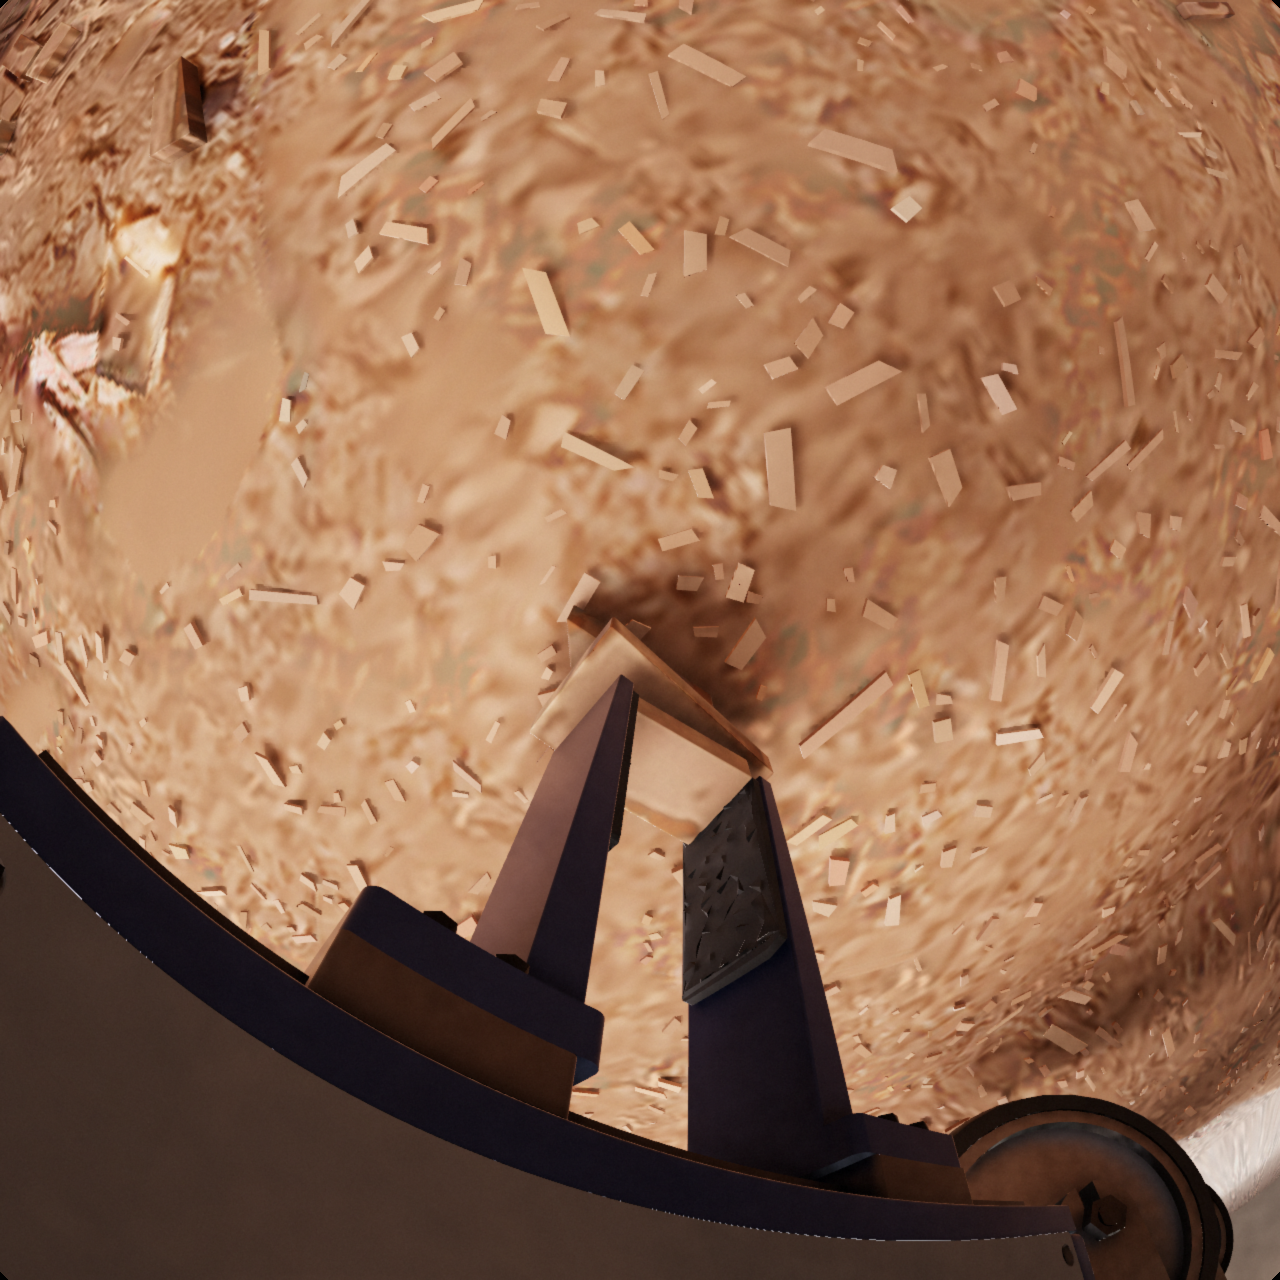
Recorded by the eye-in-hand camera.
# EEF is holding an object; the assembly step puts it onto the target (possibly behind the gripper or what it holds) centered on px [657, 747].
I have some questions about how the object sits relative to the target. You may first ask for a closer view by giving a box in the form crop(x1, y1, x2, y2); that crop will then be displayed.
crop(370, 380, 890, 900)
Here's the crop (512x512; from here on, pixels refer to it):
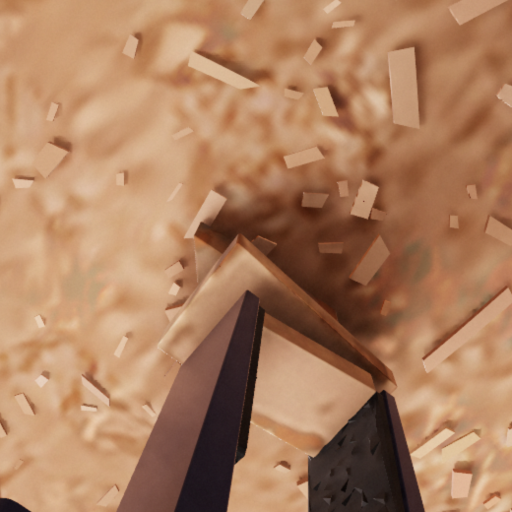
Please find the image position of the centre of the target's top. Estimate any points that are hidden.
[283, 361]
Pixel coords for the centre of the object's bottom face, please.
[288, 376]
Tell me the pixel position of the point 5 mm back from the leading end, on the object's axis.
[288, 386]
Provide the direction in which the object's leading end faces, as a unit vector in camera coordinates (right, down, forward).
[0.01, -0.30, 0.95]
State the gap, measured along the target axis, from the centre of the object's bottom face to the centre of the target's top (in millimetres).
2.9
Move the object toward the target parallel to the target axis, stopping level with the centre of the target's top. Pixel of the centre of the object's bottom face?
[288, 370]
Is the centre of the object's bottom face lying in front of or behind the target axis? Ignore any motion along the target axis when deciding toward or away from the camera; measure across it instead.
Behind
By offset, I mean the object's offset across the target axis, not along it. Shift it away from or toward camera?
Toward
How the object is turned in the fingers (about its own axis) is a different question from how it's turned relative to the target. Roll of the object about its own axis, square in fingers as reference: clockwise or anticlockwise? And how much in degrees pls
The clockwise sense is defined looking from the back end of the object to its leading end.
3.8° anticlockwise
